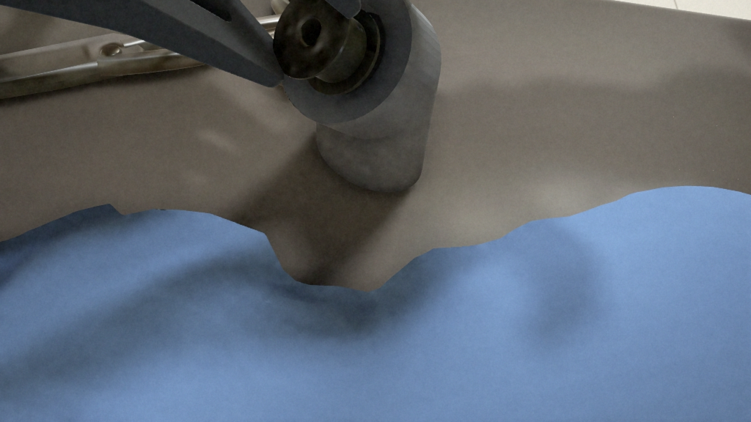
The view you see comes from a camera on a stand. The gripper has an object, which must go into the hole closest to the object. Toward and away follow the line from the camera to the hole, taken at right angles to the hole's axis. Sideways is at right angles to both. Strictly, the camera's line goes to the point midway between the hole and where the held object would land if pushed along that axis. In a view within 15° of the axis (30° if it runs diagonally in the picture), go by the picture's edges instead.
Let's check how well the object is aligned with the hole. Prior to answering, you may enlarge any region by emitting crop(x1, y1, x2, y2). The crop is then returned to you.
crop(250, 0, 420, 170)
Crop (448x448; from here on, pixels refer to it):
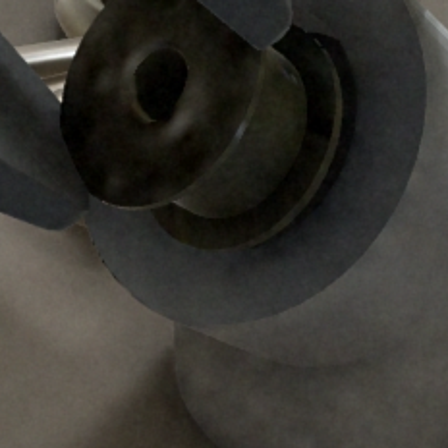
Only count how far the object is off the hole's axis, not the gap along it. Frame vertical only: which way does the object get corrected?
Toward the top
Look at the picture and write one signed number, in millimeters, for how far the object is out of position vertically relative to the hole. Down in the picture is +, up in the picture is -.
+1 mm
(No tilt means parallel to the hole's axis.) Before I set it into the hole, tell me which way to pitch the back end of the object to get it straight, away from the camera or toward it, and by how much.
Toward the camera by 8°
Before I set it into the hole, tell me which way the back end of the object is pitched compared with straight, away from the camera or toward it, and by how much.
Away from the camera by 8°
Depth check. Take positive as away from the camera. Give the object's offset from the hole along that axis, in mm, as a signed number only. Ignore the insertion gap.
-2
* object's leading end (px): [241, 137]
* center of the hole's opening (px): [241, 126]
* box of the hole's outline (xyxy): [133, 1, 357, 252]
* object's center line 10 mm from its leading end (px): [167, 90]
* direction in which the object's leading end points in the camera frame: [0.54, 0.16, 0.82]
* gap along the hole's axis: 3 mm
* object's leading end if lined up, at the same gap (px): [226, 116]
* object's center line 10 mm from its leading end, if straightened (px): [178, 97]
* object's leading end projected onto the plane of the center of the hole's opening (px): [255, 147]
